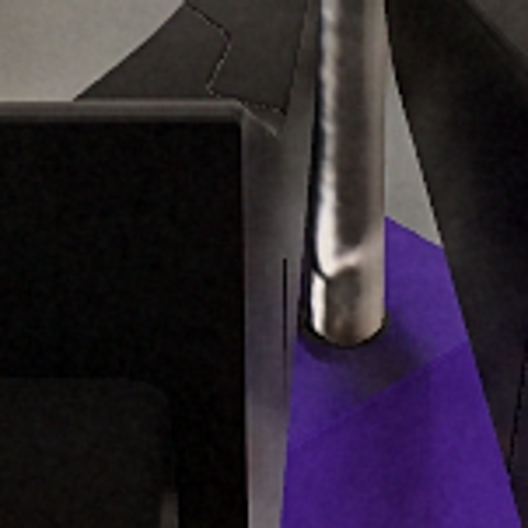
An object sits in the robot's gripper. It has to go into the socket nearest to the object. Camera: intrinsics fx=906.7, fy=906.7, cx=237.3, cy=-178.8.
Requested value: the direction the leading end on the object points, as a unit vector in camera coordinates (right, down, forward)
[0.01, 0.99, 0.11]
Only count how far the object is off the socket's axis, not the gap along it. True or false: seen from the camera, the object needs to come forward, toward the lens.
False
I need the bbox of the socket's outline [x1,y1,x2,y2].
[301, 292, 381, 342]
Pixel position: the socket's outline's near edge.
[341, 342]
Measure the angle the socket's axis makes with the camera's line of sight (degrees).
57°
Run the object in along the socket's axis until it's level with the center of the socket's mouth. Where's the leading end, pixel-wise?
[343, 347]
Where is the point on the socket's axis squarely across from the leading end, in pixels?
[341, 299]
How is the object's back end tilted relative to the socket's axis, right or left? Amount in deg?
right, 1°
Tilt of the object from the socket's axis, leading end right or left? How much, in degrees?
left, 1°
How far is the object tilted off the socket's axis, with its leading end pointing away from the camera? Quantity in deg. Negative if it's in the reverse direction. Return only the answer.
2
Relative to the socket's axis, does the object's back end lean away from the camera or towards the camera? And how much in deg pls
towards, 2°
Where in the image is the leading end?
[343, 329]
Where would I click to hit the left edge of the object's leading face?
[308, 326]
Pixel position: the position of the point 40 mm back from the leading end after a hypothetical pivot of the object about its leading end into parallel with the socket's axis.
[338, 23]
